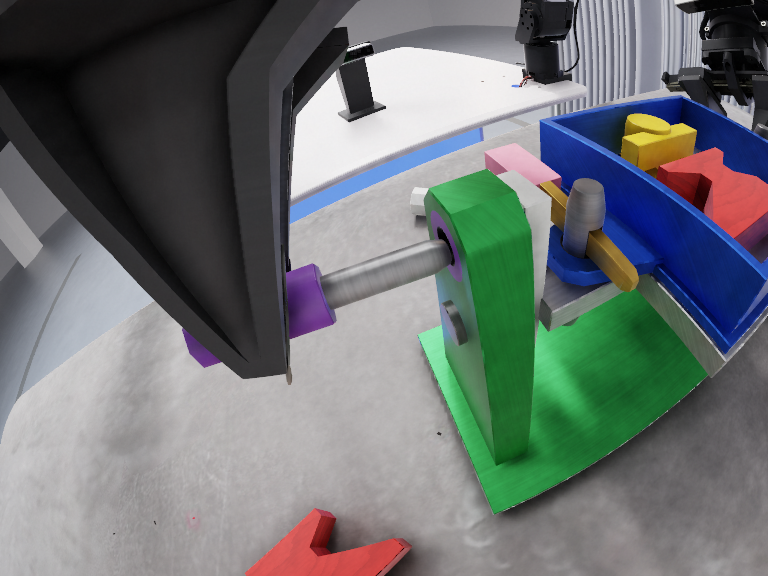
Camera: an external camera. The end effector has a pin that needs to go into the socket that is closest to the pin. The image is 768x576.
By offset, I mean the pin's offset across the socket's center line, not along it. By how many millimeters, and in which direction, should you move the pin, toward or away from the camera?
2.3 mm away from the camera

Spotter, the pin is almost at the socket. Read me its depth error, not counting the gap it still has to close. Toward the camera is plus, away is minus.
+2.3 mm

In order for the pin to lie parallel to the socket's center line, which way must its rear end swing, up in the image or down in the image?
down
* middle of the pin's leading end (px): (447, 251)
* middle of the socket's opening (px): (446, 246)
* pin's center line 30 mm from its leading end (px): (321, 294)
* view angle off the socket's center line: 77 deg

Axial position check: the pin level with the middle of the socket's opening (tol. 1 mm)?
yes
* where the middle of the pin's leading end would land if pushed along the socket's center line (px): (450, 250)
